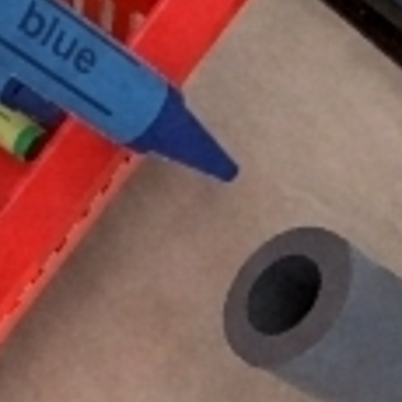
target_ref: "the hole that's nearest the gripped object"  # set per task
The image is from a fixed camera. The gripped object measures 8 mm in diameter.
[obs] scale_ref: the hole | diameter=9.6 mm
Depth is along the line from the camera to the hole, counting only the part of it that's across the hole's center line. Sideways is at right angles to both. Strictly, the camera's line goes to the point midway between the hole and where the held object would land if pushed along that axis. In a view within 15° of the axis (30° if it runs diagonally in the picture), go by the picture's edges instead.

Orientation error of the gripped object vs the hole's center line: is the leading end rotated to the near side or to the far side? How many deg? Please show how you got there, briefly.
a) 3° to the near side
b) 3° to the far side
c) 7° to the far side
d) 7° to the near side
If it were straight, the gripped object would be seen about 57° from end-on
It's seen about 54° from end-on
Its tail end leans 57 - 54 = 3° to the near side, so its leading end points to the far side
=> b

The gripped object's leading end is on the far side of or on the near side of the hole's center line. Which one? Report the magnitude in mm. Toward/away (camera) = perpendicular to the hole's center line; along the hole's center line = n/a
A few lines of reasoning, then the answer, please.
Leading end at (233, 174), hole at (281, 294)
Gap along the axis ≈ 10.1 mm
Pushed straight in, it lands at (297, 218)
Its miss has a component of 33.6 px to the far side
Scale that way ≈ 6.22 px/mm
Offset = 33.6 / 6.22 = 5.4 mm
=> Far side, 5.4 mm

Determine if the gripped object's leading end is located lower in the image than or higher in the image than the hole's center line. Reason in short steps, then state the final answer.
Leading end at (233, 174), hole at (281, 294)
Gap along the axis ≈ 10.1 mm
Pushed straight in, it lands at (297, 218)
Its miss has a component of 71.8 px toward the top of the picture
Scale that way ≈ 9.38 px/mm
Offset = 71.8 / 9.38 = 7.7 mm
=> Higher
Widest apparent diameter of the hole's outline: 91 px
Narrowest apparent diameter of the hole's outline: 63 px
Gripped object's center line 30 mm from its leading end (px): (9, 19)
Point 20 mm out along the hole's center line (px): (141, 205)
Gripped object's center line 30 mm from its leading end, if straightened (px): (4, 18)
